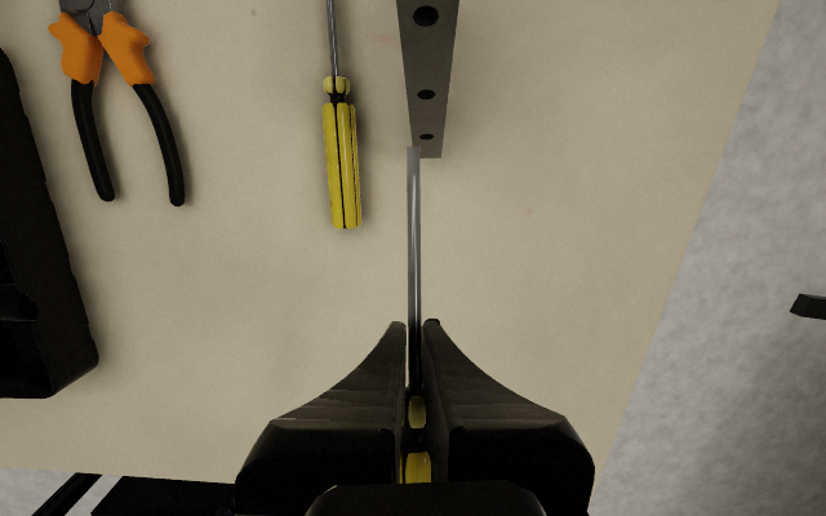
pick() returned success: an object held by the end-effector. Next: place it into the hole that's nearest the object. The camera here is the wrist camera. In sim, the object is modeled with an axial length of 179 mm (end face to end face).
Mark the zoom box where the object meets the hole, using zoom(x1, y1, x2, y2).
zoom(270, 60, 450, 240)
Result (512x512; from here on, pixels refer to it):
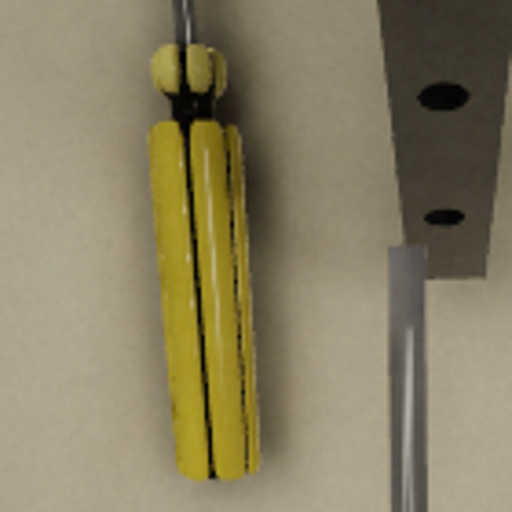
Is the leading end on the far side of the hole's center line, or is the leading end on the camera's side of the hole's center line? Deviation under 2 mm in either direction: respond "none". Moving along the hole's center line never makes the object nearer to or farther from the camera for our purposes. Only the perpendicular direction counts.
Far side
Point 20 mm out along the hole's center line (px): (445, 250)
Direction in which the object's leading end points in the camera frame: [-0.01, -1.00, 0.04]
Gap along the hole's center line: 17 mm
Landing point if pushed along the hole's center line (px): (405, 119)
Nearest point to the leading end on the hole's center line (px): (445, 229)
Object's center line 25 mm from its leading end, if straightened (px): (409, 433)
